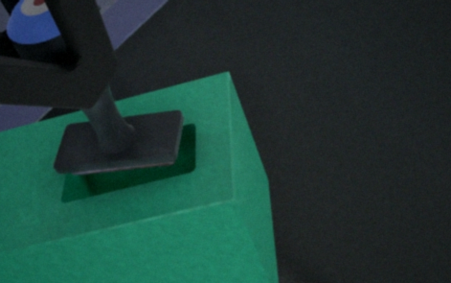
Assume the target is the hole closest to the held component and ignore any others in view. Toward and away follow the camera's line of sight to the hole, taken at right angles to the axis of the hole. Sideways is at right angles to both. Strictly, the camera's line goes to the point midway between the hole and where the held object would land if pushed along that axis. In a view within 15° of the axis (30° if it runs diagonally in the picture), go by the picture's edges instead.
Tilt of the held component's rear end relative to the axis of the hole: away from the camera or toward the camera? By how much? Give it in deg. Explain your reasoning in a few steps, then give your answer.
Leading end at (127, 156)
50 mm back along its center line: (57, 32)
If it were straight, that would be at (57, 21)
The difference has a component of 8.6 px toward the camera
At about 1.71 px/mm, that's 8.6 / 1.71 = 5.0 mm
Its rear end leans asin(5.0 / 50) = 6° that way, so its leading end points away from the camera
So: toward, 6°
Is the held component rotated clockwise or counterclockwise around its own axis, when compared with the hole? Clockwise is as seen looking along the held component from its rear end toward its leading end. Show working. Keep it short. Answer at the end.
Across its leading end, its midline runs from (77, 162) to (178, 151)
Matched to the hole, that would run from (76, 169) to (179, 144)
So it's rolled about 9° clockwise
So: clockwise
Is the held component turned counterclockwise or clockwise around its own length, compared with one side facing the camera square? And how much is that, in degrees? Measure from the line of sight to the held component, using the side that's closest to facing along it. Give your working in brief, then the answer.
Across its leading end, its midline runs from (77, 162) to (178, 151)
Square to the camera, that would run from (78, 183) to (175, 130)
So it's rolled about 32° clockwise
So: clockwise, 32°
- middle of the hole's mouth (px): (129, 162)
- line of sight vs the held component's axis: 48°
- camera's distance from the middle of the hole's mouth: 23.9 cm
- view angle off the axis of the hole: 53°
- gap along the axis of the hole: 2.3 mm
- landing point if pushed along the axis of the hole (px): (129, 162)
